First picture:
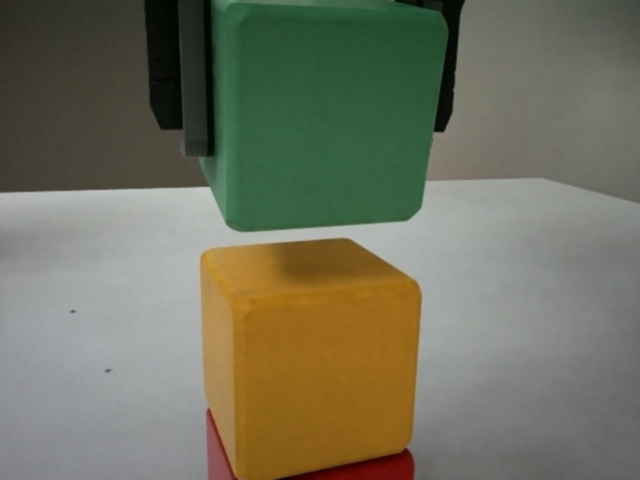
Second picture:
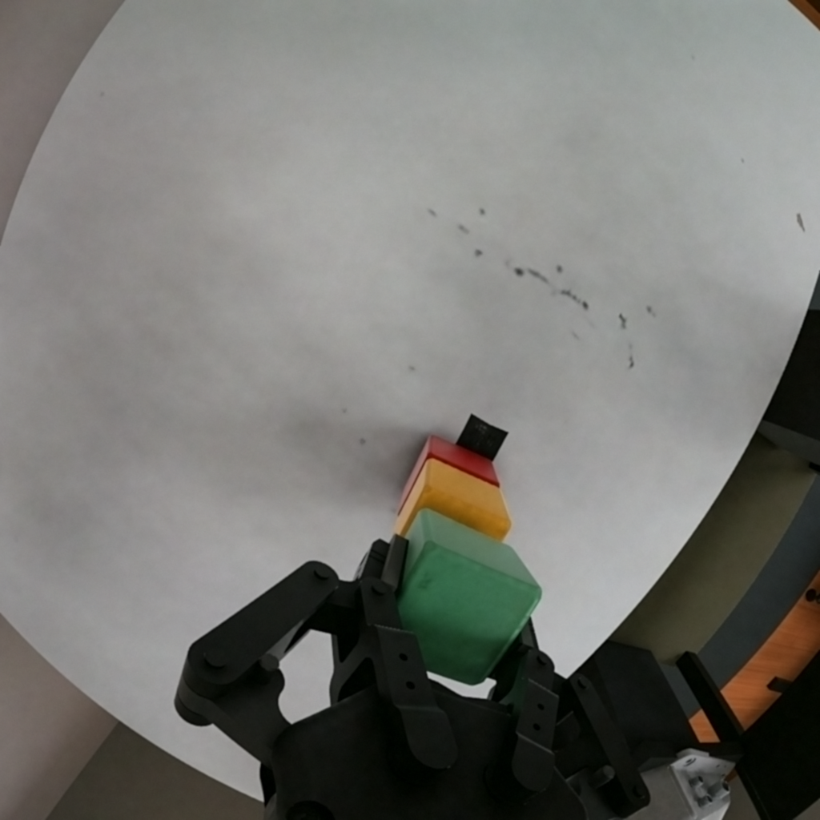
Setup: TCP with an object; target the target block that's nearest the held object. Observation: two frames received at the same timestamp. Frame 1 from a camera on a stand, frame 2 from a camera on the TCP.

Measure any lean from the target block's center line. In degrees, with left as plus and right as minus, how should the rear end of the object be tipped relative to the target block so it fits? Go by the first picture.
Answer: +3°

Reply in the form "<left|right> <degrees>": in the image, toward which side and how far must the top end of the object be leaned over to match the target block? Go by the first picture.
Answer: left 3

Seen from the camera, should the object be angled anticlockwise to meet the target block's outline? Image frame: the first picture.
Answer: Yes

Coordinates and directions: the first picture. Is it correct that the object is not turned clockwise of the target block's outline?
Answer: No

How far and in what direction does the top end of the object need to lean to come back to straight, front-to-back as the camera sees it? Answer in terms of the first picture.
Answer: 10° away from the camera

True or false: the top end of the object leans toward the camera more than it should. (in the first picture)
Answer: True

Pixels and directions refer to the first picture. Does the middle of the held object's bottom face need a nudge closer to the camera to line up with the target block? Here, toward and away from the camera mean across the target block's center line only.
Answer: yes

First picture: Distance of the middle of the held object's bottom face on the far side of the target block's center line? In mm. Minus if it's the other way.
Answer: 3.5

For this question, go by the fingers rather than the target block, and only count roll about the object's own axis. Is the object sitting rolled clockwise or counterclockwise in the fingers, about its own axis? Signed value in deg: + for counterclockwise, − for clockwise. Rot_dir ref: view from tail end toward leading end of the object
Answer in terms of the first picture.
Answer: 2

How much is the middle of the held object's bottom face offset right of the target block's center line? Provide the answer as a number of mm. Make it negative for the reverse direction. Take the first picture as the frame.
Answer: -0.7

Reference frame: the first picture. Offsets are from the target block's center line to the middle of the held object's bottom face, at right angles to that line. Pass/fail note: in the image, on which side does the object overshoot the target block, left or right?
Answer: Left

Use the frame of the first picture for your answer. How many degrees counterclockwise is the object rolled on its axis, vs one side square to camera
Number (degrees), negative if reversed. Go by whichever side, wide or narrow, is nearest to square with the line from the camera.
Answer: 17

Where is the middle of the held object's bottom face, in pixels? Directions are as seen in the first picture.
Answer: [301, 192]

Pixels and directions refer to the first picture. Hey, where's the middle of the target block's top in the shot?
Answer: [303, 263]

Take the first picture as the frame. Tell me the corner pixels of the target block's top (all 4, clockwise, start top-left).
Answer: [199, 246], [349, 235], [425, 282], [235, 302]

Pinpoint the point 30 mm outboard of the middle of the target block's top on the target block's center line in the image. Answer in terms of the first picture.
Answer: [304, 150]

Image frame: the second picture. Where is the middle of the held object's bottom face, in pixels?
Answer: [444, 571]

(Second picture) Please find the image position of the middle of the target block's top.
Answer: [448, 545]

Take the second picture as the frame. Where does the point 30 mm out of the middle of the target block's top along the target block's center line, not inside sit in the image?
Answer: [448, 580]

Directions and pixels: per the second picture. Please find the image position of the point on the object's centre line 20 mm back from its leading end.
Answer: [448, 590]

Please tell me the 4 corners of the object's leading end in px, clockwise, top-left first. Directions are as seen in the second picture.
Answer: [421, 504], [513, 546], [463, 628], [374, 591]

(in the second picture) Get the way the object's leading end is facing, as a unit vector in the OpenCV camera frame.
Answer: [-0.01, -0.03, 1.00]

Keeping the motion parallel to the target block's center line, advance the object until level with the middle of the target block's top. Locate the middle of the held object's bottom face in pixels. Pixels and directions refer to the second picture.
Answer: [444, 551]

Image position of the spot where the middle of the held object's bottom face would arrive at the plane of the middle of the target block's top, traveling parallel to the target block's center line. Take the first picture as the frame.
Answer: [300, 259]
